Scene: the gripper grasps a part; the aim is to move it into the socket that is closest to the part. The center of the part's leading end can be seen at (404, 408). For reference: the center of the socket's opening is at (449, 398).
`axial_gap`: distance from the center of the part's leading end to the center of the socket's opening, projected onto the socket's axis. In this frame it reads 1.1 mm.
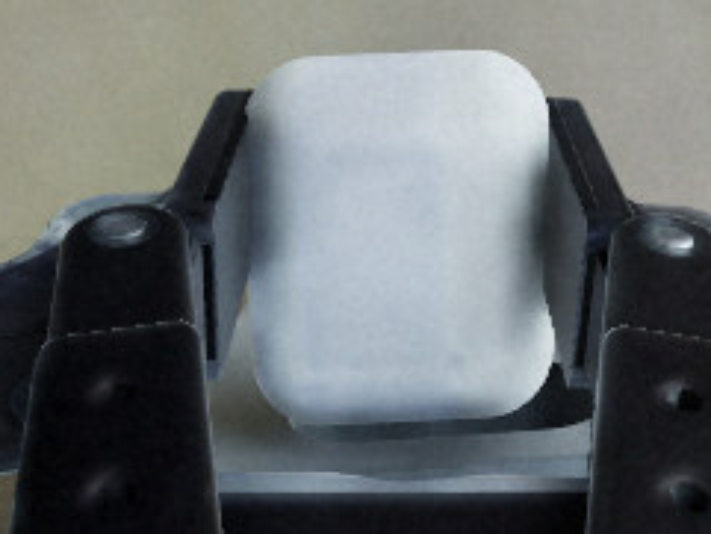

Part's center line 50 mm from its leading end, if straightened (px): (387, 57)
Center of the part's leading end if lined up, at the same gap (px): (448, 390)
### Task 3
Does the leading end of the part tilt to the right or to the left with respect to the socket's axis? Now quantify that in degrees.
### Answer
Left, 1 degree
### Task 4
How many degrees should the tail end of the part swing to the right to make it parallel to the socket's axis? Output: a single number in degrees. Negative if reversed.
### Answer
-1
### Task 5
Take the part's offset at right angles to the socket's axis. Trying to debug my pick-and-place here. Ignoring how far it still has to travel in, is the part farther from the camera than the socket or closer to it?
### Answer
Closer
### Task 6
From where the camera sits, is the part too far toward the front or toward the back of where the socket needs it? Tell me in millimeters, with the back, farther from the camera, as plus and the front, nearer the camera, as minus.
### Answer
-5.5 mm
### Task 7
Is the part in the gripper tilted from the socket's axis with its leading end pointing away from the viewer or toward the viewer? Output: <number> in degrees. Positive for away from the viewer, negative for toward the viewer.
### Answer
9
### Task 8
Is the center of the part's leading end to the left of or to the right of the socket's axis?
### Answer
Left
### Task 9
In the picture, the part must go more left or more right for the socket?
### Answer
More right
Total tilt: 9 degrees
